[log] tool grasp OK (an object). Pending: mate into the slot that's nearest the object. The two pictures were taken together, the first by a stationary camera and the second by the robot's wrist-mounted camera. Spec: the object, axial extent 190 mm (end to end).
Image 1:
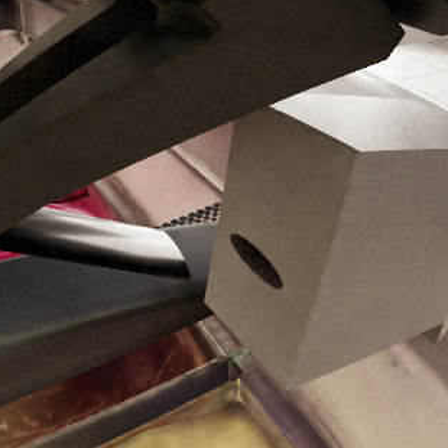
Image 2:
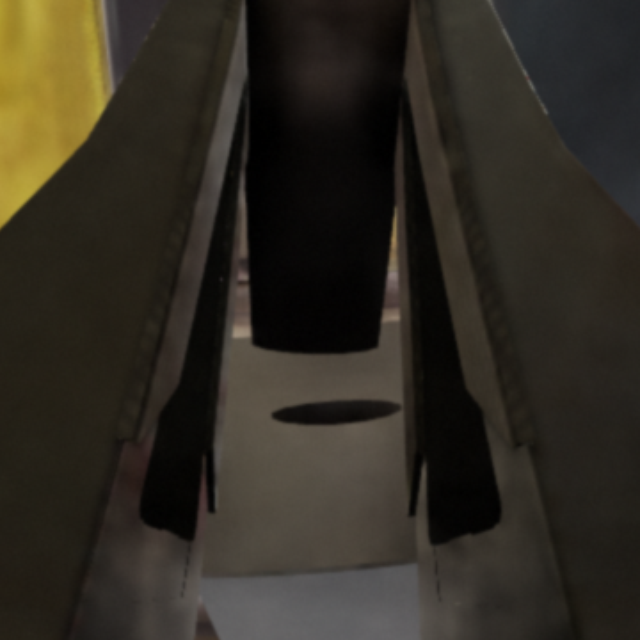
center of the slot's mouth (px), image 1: [255, 260]
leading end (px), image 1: [174, 254]
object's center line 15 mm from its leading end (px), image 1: [97, 239]
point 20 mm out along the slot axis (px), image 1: [170, 278]
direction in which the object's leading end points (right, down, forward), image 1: [0.89, 0.14, 0.43]
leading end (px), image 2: [314, 345]
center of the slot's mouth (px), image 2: [336, 412]
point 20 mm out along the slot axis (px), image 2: [316, 321]
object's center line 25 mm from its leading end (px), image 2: [319, 241]
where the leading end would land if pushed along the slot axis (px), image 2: [334, 437]
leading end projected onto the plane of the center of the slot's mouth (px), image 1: [261, 237]

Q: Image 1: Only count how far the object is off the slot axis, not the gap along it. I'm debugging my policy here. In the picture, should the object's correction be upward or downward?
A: Downward

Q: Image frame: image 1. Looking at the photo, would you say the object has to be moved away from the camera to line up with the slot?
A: Yes

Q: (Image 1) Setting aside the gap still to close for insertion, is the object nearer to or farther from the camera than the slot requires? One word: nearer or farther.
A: nearer

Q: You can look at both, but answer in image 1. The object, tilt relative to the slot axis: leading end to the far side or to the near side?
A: far side

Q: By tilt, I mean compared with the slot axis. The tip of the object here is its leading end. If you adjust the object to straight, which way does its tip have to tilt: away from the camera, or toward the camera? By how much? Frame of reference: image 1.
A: Toward the camera, 3 degrees

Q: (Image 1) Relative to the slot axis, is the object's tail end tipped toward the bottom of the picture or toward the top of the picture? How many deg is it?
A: 19° up

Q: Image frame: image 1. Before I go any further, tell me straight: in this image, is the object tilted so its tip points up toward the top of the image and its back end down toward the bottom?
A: No
